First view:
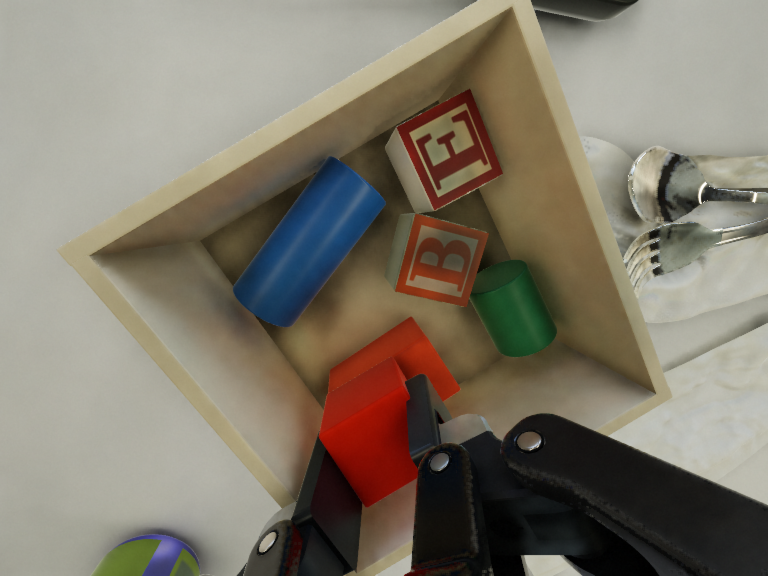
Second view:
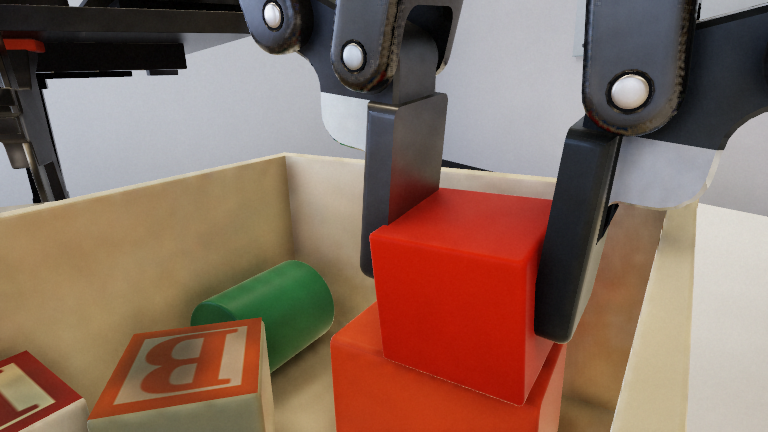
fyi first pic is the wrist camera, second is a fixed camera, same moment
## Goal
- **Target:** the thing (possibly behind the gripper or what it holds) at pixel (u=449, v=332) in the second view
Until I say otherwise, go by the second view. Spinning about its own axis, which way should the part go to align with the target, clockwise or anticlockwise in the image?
It should go anticlockwise.
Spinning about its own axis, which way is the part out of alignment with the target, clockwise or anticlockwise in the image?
It's out clockwise.
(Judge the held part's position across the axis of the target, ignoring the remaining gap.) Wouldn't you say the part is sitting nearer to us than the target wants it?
Yes
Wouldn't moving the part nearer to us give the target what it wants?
No
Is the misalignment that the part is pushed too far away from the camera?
No
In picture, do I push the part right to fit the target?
No
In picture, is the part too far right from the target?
Yes
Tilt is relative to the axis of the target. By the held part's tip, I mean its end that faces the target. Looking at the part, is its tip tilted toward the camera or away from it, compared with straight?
away
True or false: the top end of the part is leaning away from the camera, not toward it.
False
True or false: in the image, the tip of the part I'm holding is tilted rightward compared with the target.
True
